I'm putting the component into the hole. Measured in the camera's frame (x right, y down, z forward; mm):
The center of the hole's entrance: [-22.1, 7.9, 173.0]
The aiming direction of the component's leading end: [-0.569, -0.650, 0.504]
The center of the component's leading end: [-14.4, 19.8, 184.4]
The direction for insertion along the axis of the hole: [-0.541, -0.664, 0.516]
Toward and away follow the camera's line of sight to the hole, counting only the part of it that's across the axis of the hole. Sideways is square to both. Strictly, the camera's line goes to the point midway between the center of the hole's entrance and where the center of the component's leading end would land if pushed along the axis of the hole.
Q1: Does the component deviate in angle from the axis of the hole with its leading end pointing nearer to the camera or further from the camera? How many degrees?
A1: Nearer, 0.5 degrees
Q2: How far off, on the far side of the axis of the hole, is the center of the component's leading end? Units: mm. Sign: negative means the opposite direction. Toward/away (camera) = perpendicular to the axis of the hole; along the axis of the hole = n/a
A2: 17
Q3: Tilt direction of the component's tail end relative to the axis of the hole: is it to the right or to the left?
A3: Right
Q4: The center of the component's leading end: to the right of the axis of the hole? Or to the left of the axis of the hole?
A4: Right
